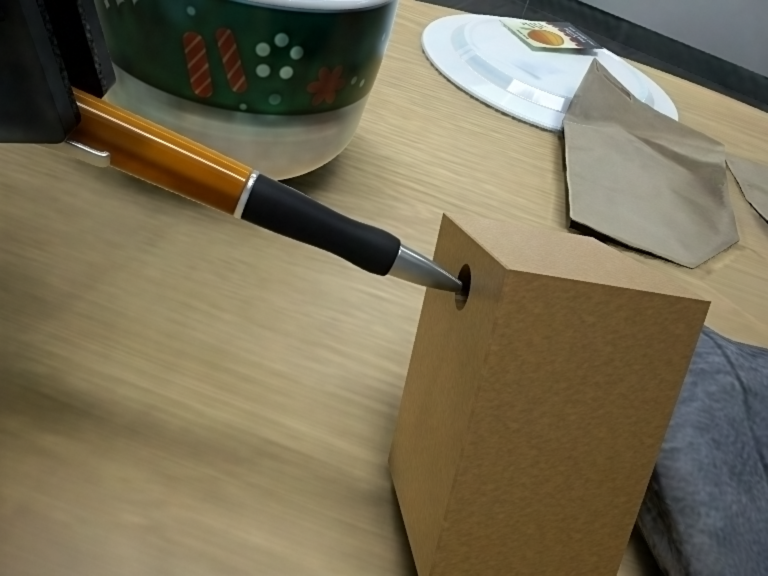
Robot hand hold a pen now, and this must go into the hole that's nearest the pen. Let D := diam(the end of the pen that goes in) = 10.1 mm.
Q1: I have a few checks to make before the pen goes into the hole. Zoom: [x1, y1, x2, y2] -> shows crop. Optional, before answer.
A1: [330, 190, 510, 370]
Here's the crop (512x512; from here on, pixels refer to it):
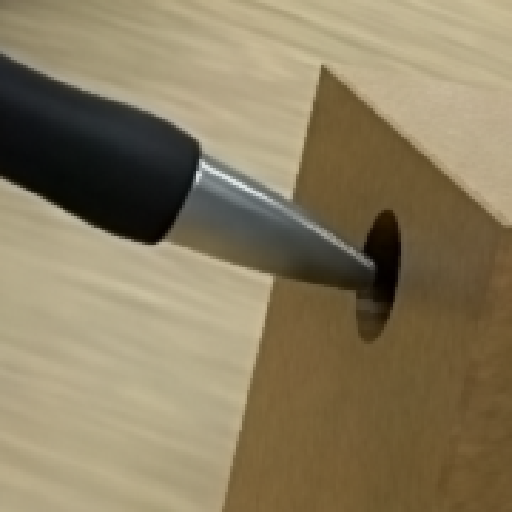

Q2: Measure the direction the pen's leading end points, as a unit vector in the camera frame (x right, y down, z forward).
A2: [0.90, 0.39, 0.19]

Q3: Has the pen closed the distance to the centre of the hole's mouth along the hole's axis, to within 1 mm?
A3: Yes

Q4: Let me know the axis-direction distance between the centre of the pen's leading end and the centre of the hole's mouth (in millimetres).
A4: 0 mm

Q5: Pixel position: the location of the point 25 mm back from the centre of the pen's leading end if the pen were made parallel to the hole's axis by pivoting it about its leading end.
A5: (70, 232)

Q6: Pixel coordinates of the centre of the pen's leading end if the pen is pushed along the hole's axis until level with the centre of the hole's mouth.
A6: (376, 279)

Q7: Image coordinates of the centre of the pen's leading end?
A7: (371, 278)

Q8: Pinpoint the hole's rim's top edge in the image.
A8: (387, 209)

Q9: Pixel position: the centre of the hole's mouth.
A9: (377, 276)
